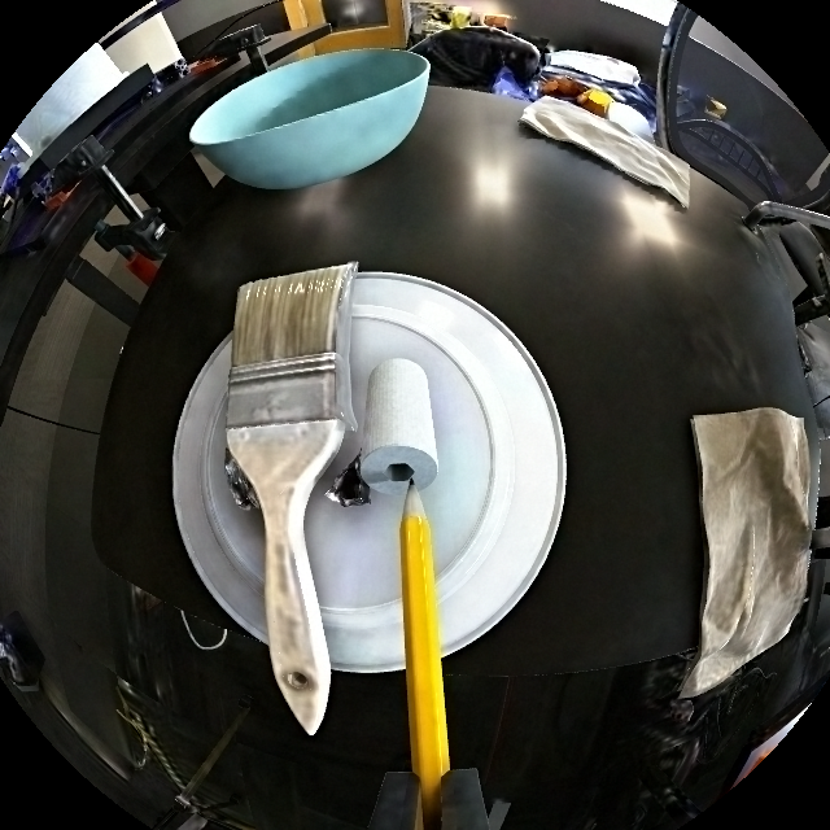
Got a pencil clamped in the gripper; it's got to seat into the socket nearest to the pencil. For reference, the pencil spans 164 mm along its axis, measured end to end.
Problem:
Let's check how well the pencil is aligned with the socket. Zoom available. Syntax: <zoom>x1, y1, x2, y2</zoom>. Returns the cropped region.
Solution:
<zoom>350, 440, 500, 590</zoom>
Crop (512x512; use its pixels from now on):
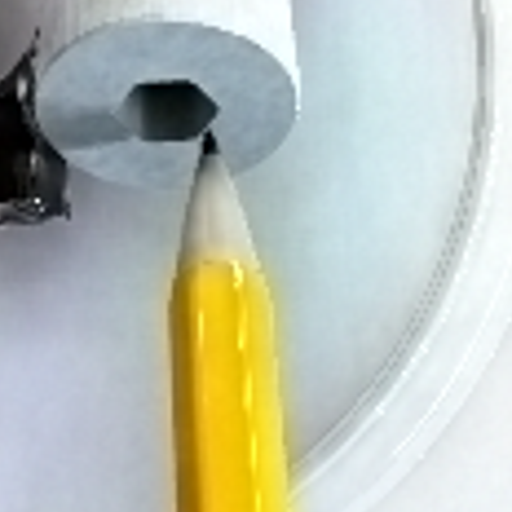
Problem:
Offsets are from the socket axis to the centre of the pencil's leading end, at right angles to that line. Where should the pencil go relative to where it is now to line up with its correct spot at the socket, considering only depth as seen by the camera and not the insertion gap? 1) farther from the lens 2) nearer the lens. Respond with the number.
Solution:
2
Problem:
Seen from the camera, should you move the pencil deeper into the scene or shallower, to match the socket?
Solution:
Shallower
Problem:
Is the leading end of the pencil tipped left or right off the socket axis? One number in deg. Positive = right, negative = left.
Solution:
0
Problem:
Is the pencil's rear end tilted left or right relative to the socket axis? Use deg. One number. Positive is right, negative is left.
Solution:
0
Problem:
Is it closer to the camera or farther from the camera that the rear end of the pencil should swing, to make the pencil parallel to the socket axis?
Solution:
Closer
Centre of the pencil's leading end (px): (208, 131)
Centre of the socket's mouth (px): (166, 112)
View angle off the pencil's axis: 57°
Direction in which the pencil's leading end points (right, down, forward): [-0.06, -0.72, 0.69]
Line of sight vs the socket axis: 50°
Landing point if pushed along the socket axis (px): (208, 123)
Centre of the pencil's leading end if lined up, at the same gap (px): (167, 120)
